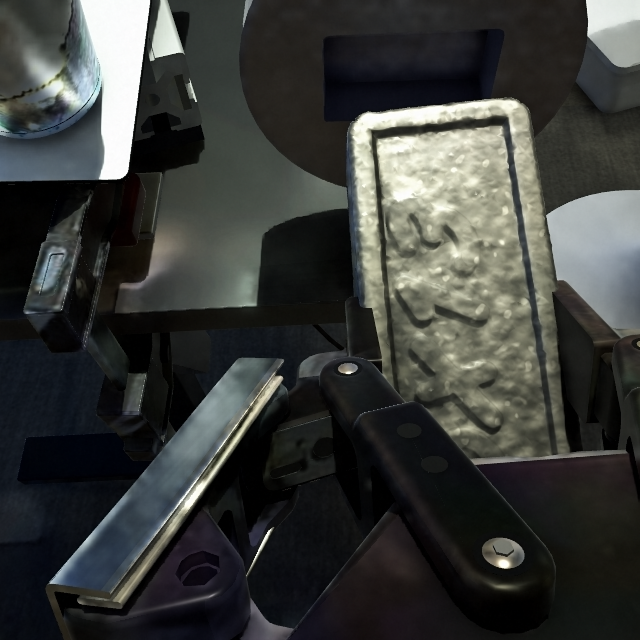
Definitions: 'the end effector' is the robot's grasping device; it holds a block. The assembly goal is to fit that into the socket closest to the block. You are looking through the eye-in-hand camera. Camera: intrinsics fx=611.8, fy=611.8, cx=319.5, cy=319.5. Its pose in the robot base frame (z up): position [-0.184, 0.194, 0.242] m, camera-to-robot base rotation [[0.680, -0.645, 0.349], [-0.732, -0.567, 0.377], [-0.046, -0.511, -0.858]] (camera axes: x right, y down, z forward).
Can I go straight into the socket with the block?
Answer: No. Swing the block's tail end 19° nearer to the camera, pivoting on its leading end. Shift the block 4.9 mm to the left. Then slide it straight in.
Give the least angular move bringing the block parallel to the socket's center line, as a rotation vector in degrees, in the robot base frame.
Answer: [-13, 14, -4]
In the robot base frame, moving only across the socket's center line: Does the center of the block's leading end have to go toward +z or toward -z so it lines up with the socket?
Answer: -z
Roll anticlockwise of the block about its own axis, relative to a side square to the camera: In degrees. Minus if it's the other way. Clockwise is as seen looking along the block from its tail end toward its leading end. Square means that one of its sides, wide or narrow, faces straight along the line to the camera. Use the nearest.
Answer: -10
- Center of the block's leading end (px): (429, 126)
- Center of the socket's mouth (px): (408, 78)
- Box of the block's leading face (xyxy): [355, 92, 517, 155]
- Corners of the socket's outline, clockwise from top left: (319, 35), (506, 28), (485, 117), (324, 121)
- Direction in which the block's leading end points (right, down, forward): [-0.07, -0.98, 0.20]
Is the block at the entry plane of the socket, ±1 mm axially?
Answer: No
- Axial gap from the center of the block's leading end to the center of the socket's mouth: 23.5 mm
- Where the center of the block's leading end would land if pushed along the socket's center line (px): (423, 74)
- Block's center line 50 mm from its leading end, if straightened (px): (445, 263)
